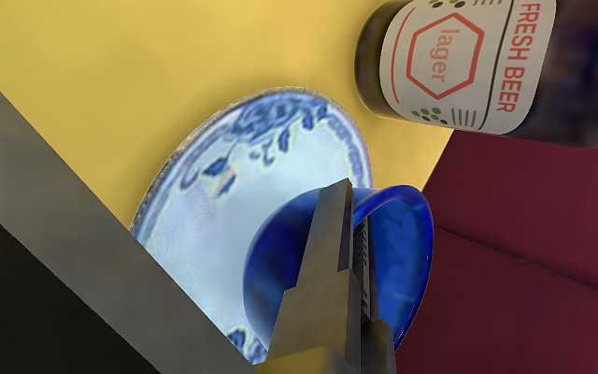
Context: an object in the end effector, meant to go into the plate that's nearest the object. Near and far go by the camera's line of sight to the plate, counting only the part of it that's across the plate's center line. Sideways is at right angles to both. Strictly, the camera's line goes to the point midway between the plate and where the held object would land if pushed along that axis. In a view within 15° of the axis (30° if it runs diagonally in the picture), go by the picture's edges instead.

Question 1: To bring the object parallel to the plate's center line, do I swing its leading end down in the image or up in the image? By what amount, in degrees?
1 deg down
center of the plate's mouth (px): (283, 252)
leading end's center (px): (289, 253)
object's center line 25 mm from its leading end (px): (326, 273)
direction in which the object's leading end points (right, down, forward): [-0.71, -0.26, 0.65]
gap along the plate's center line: 3.0 mm
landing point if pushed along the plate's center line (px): (285, 251)
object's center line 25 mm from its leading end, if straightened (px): (326, 272)
